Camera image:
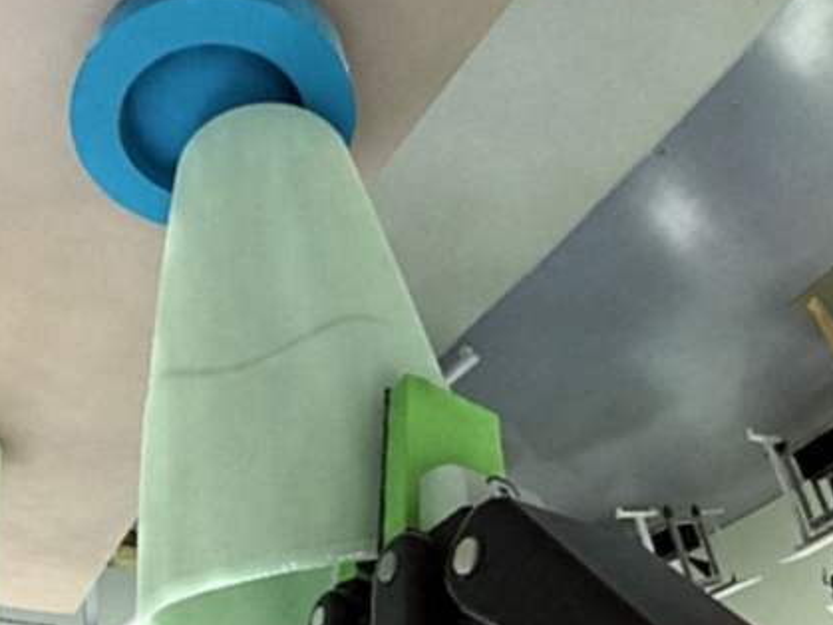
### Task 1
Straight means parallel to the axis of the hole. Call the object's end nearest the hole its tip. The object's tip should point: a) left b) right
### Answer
b
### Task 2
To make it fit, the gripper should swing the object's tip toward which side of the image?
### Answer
Right
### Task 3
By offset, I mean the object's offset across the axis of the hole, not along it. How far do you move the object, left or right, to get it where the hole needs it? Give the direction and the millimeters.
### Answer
19.6 mm left
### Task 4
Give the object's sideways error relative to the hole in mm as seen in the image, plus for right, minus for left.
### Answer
+19.6 mm
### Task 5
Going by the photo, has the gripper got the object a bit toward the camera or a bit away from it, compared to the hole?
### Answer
A bit away from the camera, 19.9 mm.
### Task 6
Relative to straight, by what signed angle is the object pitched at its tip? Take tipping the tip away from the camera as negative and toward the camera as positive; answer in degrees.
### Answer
-1.5°
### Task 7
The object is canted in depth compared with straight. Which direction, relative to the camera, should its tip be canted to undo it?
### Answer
Toward the camera
